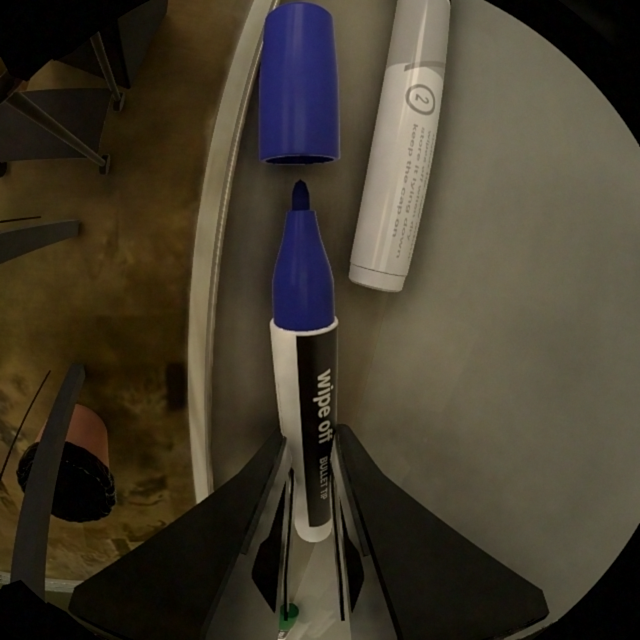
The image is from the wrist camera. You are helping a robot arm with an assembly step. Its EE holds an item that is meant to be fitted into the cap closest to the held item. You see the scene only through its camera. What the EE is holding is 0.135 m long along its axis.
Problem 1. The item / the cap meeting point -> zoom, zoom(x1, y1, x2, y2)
zoom(220, 100, 380, 260)
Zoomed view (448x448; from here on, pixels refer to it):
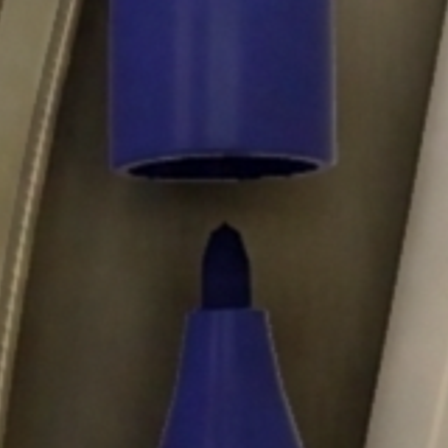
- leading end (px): (224, 221)
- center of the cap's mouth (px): (223, 168)
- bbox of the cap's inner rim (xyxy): [127, 155, 318, 178]
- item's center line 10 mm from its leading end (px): (227, 339)
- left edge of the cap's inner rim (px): (127, 172)
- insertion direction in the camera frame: [-0.01, -0.92, -0.39]
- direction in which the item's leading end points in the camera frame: [-0.01, -0.93, -0.37]
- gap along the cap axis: 4.4 mm
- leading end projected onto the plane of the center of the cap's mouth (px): (223, 170)
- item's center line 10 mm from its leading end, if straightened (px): (226, 339)
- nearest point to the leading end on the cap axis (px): (223, 220)
